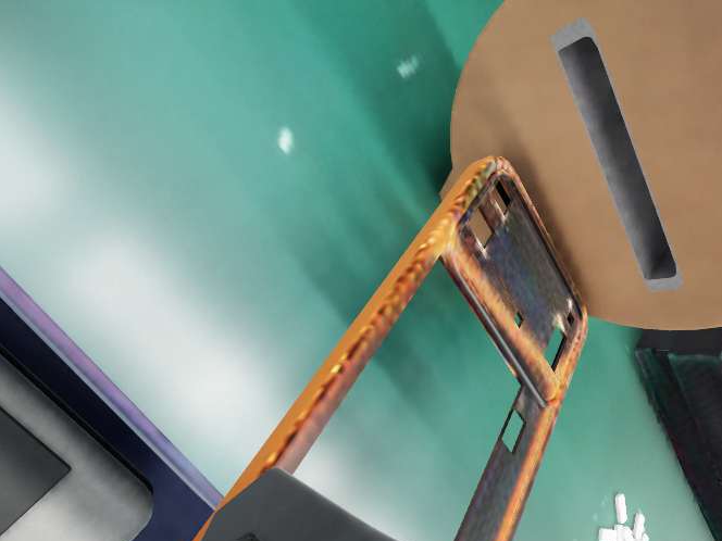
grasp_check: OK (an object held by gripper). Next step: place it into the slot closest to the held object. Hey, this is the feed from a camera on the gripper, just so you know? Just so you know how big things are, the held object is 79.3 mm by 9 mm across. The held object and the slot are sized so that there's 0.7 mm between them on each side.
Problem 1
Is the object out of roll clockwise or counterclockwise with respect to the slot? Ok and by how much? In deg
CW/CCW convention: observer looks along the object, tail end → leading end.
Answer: clockwise, 2°
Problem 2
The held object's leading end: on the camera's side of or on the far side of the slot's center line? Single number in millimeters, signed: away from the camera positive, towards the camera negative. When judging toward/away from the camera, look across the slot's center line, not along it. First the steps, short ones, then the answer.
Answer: Leading end at [541, 240], slot at [621, 169]
Gap along the axis ≈ 10.4 mm
Pushed straight in, it lands at [554, 226]
Its miss has a component of 85.9 px away from the camera
Scale that way ≈ 2.75 px/mm
Offset = 85.9 / 2.75 = 31.2 mm
Answer: 31.2
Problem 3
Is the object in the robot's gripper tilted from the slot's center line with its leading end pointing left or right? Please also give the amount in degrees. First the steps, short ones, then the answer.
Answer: Leading end at [541, 240]
50 mm back along its center line: [490, 340]
If it were straight, that would be at [465, 322]
The difference has a component of 30.5 px right
At about 3.38 px/mm, that's 30.5 / 3.38 = 9.0 mm
Its tail end leans asin(9.0 / 50) = 10° that way, so its leading end points left
Answer: left, 10°
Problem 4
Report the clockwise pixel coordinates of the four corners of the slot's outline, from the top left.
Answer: [557, 51], [592, 32], [679, 276], [645, 280]
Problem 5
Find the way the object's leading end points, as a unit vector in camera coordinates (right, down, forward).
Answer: [0.52, -0.68, 0.52]
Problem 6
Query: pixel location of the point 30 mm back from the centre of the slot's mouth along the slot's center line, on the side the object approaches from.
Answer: [580, 215]
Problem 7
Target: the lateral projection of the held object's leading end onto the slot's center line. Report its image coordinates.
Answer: [608, 184]
